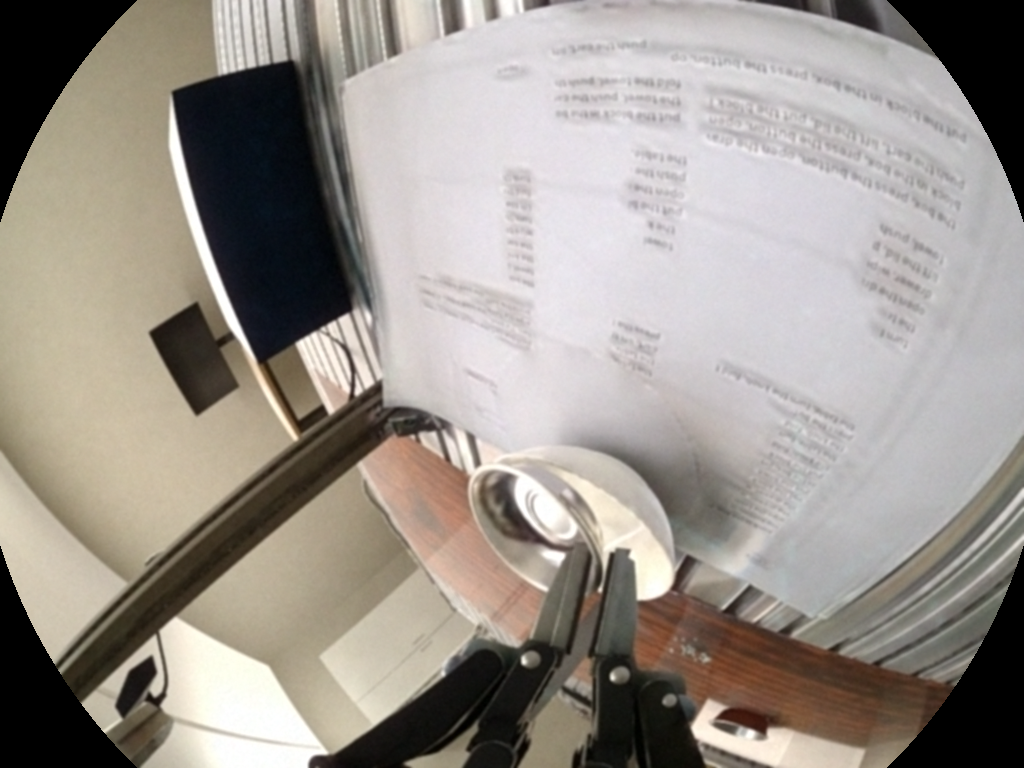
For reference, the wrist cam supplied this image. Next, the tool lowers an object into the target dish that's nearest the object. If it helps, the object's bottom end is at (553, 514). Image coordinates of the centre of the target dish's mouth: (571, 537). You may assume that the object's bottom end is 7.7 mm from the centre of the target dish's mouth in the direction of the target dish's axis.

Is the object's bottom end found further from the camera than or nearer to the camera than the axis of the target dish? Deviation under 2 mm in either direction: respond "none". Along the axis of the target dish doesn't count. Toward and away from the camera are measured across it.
nearer
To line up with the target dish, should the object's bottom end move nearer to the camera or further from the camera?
further
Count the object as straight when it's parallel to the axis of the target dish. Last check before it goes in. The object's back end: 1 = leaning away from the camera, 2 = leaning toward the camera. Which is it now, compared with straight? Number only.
2
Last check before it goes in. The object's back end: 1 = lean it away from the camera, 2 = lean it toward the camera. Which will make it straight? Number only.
1
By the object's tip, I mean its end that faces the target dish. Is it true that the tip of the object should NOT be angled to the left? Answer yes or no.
no
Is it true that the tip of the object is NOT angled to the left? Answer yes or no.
yes
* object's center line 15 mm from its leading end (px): (528, 537)
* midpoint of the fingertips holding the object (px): (600, 557)
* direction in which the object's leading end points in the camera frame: [0.68, -0.37, 0.64]
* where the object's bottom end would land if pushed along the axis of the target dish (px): (564, 501)
